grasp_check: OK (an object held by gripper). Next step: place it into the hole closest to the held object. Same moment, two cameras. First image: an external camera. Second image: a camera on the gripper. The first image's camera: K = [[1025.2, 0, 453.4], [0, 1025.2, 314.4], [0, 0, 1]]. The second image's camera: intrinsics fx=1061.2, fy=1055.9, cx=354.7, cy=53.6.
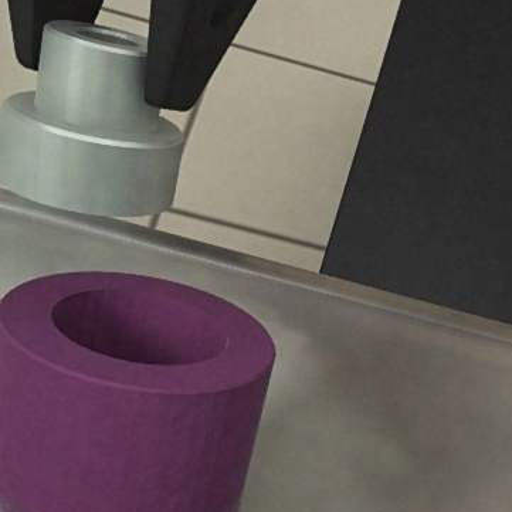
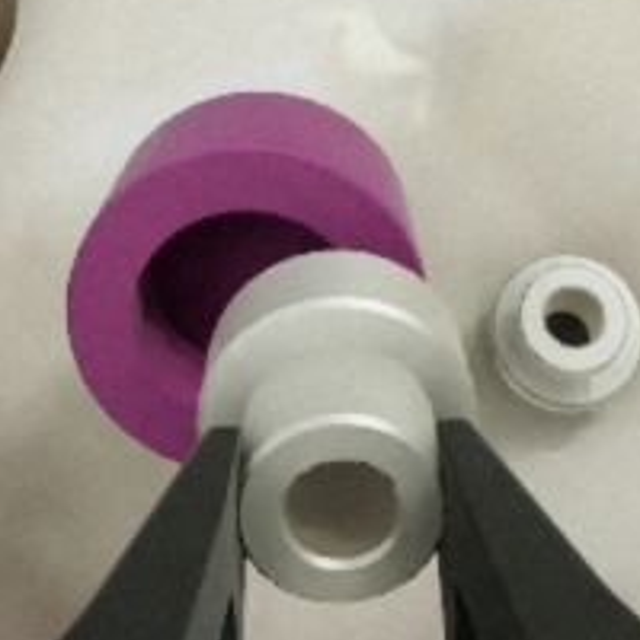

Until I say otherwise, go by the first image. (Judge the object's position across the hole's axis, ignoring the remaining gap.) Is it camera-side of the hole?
Yes.

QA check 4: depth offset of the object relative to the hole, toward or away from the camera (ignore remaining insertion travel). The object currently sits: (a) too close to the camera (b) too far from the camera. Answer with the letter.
a

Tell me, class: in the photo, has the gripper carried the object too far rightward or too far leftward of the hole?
It has carried it too far leftward.
